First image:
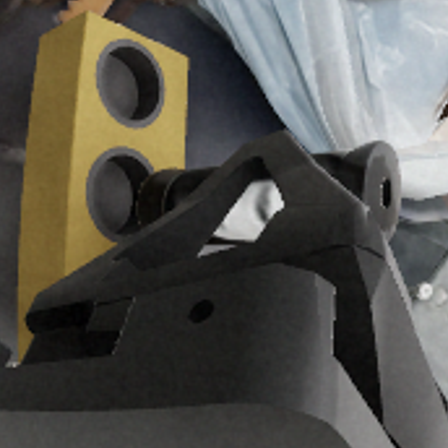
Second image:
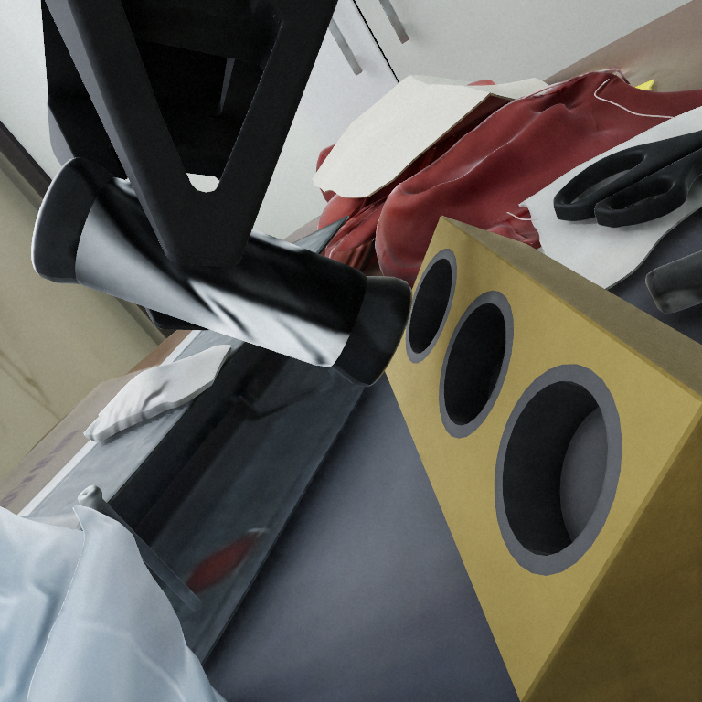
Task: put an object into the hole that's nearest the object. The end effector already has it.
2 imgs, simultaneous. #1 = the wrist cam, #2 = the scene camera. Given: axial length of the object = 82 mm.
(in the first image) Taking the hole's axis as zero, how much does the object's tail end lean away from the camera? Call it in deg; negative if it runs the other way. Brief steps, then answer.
Leading end at (166, 208)
50 mm back along its center line: (283, 201)
If it were straight, that would be at (290, 200)
The difference has a component of 6.2 px toward the camera
At about 1.72 px/mm, that's 6.2 / 1.72 = 3.6 mm
Its tail end leans asin(3.6 / 50) = 4° that way, so its leading end points away from the camera
Answer: -4

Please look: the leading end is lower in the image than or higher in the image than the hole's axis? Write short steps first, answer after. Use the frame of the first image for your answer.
Leading end at (166, 208), hole at (125, 194)
Gap along the axis ≈ 21.4 mm
Pushed straight in, it lands at (126, 211)
Its miss has a component of 16.8 px down in the image
Scale that way ≈ 2.6 px/mm
Offset = 16.8 / 2.6 = 6.5 mm
Answer: lower

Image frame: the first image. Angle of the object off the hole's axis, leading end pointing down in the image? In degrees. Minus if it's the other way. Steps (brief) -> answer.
Leading end at (166, 208)
50 mm back along its center line: (283, 201)
If it were straight, that would be at (290, 200)
The difference has a component of 0.5 px down in the image
At about 3.47 px/mm, that's 0.5 / 3.47 = 0.1 mm
Its tail end leans asin(0.1 / 50) = 0° that way
Answer: 0

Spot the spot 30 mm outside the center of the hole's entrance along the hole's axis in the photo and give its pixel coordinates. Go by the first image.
(183, 188)

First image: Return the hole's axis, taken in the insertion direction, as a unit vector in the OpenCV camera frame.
[-0.79, 0.07, 0.61]

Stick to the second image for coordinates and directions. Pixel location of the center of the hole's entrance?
(472, 363)

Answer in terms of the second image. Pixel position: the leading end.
(389, 335)

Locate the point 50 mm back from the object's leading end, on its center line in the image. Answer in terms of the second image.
(198, 265)

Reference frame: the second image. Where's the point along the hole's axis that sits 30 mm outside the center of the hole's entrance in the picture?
(362, 333)

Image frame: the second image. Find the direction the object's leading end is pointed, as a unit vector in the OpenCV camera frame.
[0.92, 0.32, 0.24]

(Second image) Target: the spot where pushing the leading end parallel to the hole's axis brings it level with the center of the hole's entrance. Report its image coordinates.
(463, 355)

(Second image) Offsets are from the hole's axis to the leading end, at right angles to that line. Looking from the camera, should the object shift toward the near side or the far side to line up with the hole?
Near side

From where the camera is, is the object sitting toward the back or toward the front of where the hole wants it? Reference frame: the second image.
back
